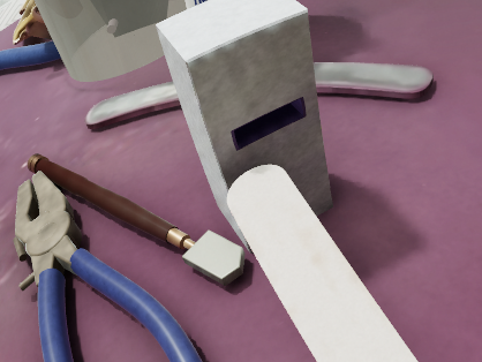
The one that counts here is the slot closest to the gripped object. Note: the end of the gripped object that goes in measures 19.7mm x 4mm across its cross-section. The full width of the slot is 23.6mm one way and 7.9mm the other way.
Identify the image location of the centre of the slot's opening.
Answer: x=269, y=123
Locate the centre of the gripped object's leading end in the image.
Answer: x=248, y=175
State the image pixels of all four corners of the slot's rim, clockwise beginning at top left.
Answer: x=233, y=130, x=301, y=98, x=303, y=116, x=238, y=149
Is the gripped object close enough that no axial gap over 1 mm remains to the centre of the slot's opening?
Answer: no
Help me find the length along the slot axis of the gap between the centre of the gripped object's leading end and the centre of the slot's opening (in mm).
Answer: 11.6
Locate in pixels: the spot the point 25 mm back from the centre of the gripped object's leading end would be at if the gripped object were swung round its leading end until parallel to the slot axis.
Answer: x=283, y=221
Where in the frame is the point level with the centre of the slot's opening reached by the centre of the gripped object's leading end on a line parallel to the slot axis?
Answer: x=234, y=156
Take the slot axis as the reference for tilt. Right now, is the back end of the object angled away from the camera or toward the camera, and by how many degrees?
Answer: Toward the camera, 3 degrees
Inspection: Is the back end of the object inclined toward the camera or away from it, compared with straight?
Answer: The back end is inclined 3° toward the camera.
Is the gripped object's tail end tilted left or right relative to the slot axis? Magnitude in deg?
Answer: 4 degrees left
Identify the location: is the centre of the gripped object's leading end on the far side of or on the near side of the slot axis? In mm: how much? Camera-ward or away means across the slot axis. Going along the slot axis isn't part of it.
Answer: 1.5 mm to the far side
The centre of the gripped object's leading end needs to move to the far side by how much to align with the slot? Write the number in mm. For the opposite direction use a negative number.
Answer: -1.5
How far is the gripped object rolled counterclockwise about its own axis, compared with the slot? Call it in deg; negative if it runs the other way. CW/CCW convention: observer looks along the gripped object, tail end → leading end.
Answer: 8
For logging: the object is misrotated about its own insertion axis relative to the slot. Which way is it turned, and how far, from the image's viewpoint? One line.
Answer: counterclockwise 8 degrees
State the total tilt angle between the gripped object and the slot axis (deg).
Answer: 5
